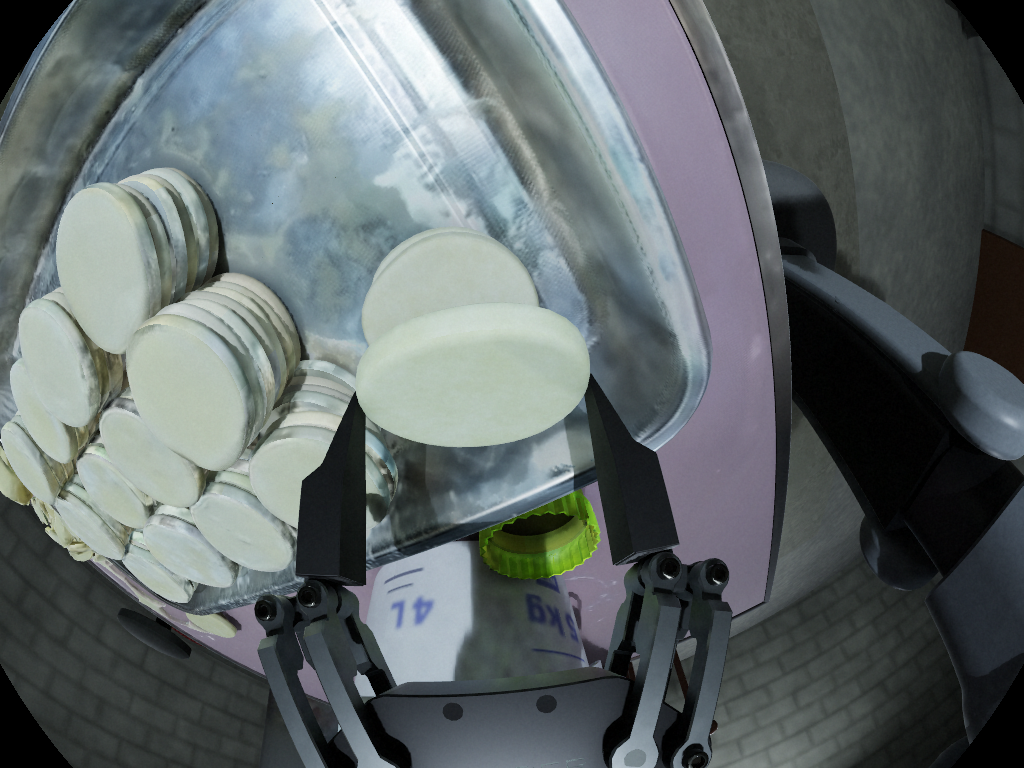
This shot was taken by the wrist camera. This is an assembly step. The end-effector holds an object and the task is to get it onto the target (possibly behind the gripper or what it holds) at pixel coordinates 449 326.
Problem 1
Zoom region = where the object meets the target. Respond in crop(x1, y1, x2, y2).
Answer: crop(300, 170, 710, 580)
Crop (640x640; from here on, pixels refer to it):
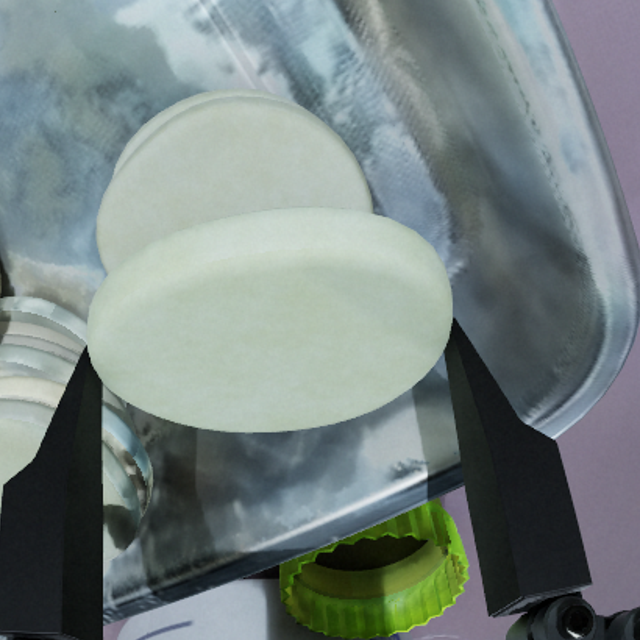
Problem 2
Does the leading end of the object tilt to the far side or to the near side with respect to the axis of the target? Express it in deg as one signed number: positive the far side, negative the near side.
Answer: -28
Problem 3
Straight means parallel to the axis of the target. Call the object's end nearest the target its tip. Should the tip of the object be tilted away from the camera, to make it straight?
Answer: Yes
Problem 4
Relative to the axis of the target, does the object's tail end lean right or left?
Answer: right
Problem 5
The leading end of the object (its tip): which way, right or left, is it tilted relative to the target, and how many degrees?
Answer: Left, 4°
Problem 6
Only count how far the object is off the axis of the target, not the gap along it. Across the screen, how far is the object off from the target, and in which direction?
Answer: 9.9 mm to the right
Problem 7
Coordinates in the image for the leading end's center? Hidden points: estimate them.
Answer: [272, 324]
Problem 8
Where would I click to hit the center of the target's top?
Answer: [233, 244]
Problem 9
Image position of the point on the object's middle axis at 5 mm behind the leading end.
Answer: [273, 345]
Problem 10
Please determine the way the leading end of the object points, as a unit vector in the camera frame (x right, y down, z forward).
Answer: [-0.10, -0.86, 0.50]
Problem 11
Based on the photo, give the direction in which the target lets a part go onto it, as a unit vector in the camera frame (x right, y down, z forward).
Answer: [-0.09, -0.53, 0.85]
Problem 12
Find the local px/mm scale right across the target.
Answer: 3.8
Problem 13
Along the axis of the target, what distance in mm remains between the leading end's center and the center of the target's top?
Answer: 41.1 mm
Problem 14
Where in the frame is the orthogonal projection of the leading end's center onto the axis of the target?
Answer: [223, 324]
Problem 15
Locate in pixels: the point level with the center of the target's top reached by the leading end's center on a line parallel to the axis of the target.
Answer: [270, 244]
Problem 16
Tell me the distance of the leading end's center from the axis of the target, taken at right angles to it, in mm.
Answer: 9.9
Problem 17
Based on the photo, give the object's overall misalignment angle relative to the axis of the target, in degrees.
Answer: 28
